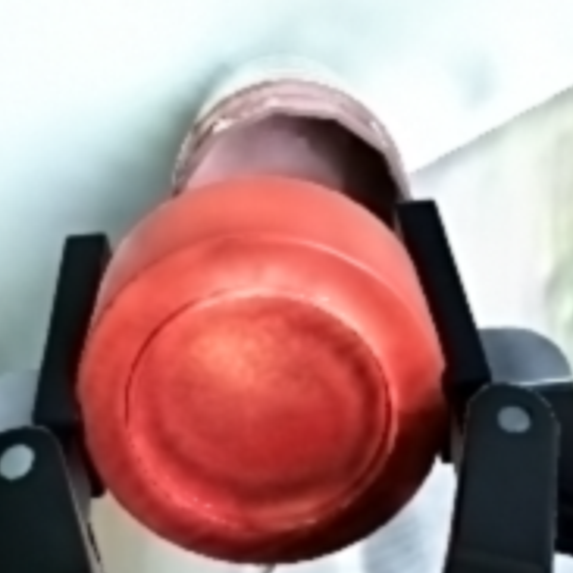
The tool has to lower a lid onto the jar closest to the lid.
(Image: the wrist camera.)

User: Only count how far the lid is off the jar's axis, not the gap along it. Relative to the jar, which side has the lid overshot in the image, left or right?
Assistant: Left

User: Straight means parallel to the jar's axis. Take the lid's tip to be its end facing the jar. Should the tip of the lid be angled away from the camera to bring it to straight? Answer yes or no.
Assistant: yes

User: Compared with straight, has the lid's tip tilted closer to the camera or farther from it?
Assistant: Closer to the camera.

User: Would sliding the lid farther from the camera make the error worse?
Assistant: Yes

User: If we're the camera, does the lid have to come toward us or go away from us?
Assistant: toward us

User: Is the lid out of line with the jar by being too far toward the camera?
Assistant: No
